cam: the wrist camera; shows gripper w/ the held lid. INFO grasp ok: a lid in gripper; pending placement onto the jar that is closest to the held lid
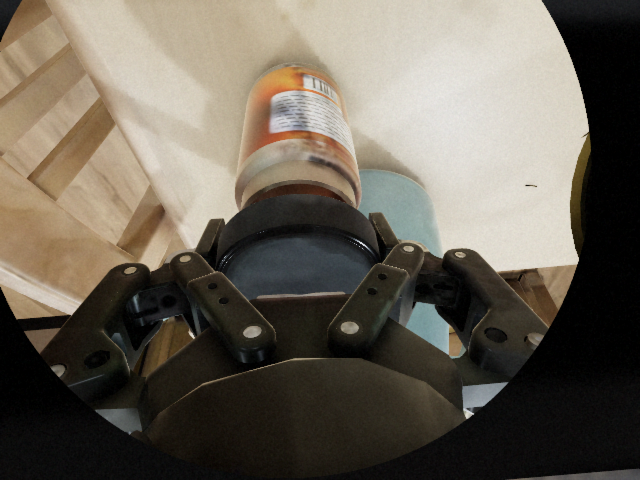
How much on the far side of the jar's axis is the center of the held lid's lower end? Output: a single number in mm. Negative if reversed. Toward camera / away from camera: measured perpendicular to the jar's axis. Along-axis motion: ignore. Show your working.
Leading end at (298, 251), jar at (299, 225)
Gap along the axis ≈ 31.0 mm
Pushed straight on, it lands at (297, 205)
Its miss has a component of 19.3 px to the near side
Scale that way ≈ 1.28 px/mm
Offset = 19.3 / 1.28 = 15.1 mm
Final answer: -15.1
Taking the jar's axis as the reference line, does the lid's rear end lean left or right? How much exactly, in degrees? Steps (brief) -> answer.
Leading end at (298, 251)
10 mm back along its center line: (299, 268)
If it were straight, that would be at (299, 268)
The difference has a component of 0.4 px right
At about 2.19 px/mm, that's 0.4 / 2.19 = 0.2 mm
Its rear end leans asin(0.2 / 10) = 1° that way, so its leading end points left
Final answer: 1° right
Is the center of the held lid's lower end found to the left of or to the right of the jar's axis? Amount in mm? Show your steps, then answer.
Leading end at (298, 251), jar at (299, 225)
Gap along the axis ≈ 31.0 mm
Pushed straight on, it lands at (297, 205)
Its miss has a component of 1.3 px left
Scale that way ≈ 1.84 px/mm
Offset = 1.3 / 1.84 = 0.7 mm
Final answer: 0.7 mm left
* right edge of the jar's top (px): (358, 223)
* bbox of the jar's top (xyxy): [239, 179, 358, 261]
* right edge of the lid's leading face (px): (375, 248)
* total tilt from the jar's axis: 1°
